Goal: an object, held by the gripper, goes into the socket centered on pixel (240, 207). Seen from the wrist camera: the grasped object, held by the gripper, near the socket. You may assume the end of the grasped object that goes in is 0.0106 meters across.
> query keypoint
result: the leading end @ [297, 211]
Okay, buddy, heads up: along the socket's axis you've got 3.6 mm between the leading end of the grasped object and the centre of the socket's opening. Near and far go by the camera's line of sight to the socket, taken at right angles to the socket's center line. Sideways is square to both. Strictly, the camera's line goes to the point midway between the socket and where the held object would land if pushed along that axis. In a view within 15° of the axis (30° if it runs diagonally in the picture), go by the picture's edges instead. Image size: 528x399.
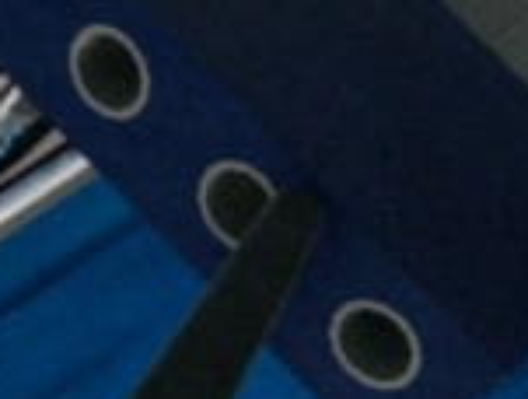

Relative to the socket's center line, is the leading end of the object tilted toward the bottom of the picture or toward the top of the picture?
Up
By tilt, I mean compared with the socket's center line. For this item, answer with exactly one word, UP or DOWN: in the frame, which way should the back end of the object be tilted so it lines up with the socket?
UP
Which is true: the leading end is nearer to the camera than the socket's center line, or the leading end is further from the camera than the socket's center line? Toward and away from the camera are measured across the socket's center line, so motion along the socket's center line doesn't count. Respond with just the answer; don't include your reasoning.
Nearer
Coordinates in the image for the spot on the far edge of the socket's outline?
[216, 226]
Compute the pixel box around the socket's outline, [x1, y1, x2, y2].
[206, 169, 275, 244]
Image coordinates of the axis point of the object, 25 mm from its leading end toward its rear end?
[219, 340]
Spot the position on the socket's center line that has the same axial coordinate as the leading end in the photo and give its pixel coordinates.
[225, 218]
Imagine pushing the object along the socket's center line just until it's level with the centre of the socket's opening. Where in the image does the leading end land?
[311, 200]
